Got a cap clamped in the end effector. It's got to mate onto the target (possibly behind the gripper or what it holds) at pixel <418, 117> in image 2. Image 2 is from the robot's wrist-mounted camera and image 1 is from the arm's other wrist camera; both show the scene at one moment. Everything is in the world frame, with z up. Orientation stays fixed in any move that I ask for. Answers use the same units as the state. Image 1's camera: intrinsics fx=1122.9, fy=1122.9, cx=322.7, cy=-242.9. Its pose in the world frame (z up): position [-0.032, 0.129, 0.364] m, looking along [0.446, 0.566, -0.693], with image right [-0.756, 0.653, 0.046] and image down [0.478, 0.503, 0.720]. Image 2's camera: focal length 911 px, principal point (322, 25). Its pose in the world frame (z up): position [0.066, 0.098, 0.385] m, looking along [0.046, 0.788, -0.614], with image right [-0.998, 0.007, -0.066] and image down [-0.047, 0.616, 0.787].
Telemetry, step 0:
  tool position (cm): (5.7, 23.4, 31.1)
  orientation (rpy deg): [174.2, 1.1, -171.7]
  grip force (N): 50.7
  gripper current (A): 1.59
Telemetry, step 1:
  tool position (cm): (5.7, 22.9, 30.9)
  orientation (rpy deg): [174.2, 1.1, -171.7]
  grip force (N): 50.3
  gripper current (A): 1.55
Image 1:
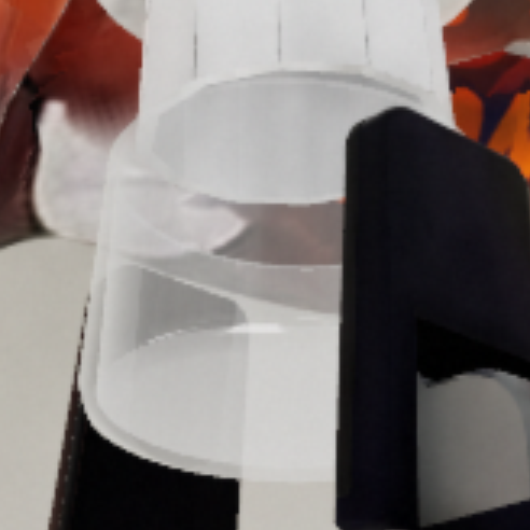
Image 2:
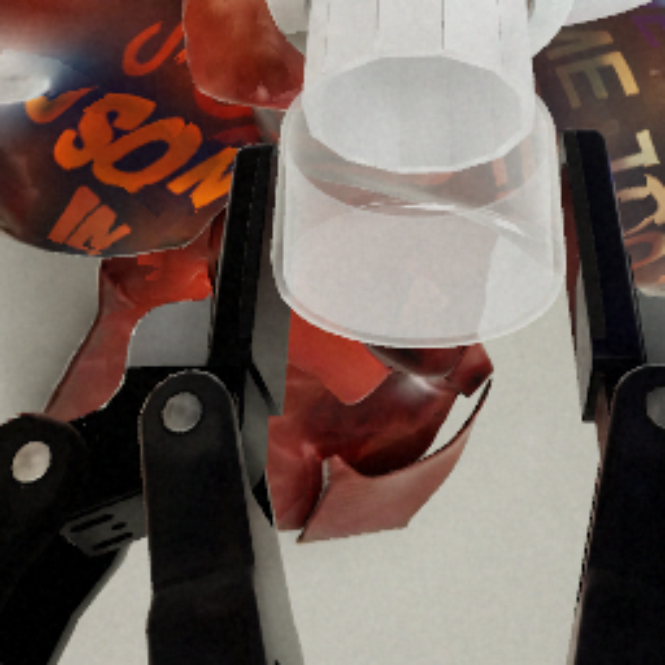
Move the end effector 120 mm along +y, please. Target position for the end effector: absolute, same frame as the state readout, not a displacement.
(5.7, 34.9, 30.9)

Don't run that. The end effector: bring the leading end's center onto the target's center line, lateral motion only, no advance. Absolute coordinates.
(5.7, 22.9, 30.9)

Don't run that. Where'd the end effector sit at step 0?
(5.7, 23.4, 31.1)

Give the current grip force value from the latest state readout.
50.3 N
